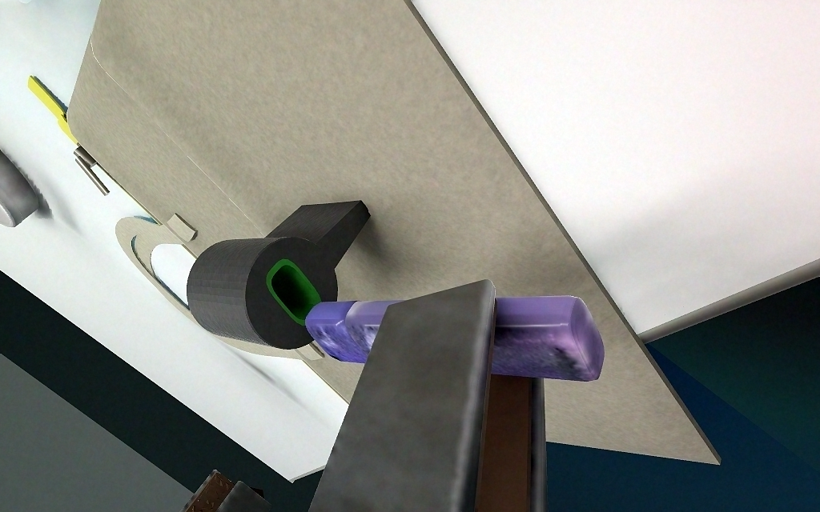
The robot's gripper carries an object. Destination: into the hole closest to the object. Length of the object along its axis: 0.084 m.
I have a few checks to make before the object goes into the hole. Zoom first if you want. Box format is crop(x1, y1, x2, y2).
crop(150, 152, 510, 512)
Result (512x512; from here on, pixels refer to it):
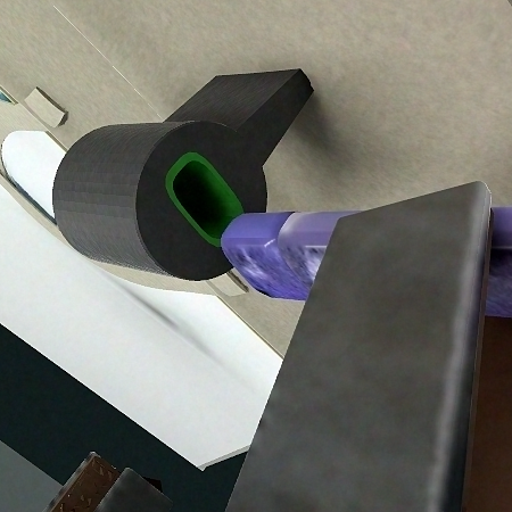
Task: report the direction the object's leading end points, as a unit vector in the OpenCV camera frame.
[-0.77, 0.08, 0.64]
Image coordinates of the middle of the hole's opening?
(206, 200)
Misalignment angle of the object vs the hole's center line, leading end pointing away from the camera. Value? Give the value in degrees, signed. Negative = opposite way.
-1
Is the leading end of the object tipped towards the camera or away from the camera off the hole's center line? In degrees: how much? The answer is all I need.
1° towards
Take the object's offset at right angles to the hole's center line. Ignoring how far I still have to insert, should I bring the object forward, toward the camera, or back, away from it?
I should bring it back.
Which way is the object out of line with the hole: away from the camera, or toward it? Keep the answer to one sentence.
It is out of line toward the camera.
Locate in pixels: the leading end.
(249, 255)
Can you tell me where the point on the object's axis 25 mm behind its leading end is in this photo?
(332, 258)
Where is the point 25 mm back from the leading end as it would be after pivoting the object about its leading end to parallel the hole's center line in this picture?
(330, 268)
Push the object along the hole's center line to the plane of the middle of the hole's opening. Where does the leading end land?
(181, 245)
